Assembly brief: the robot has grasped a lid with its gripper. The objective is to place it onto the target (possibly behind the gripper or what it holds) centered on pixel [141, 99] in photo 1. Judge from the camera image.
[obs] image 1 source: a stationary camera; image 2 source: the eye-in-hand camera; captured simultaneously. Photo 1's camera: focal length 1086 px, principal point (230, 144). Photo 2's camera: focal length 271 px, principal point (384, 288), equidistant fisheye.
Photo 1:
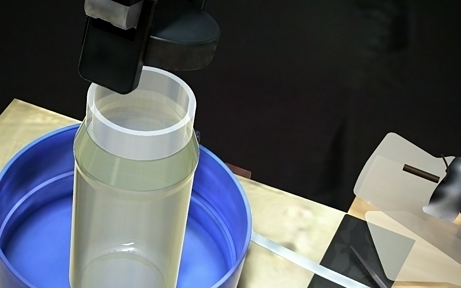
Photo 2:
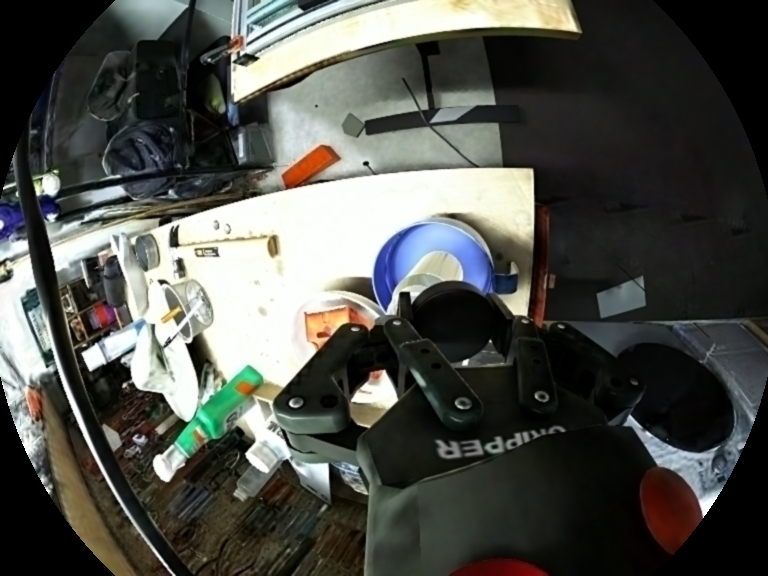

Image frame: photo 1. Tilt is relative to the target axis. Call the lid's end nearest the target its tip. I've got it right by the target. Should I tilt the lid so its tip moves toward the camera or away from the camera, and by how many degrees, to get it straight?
Tip away from the camera, 14.1°
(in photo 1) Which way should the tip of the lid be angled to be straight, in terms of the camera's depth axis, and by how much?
Away from the camera, 14.1°
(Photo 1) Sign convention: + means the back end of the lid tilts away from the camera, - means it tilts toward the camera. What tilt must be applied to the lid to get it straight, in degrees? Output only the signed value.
-14.1
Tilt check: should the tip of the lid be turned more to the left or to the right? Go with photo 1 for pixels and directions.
right
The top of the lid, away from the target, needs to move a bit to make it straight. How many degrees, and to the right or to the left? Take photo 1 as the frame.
10.1° to the left
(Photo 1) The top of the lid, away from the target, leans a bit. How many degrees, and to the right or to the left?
10.1° to the right
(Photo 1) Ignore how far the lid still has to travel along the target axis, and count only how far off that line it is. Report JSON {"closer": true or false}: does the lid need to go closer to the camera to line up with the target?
{"closer": true}
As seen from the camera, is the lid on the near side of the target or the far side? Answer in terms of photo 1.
far
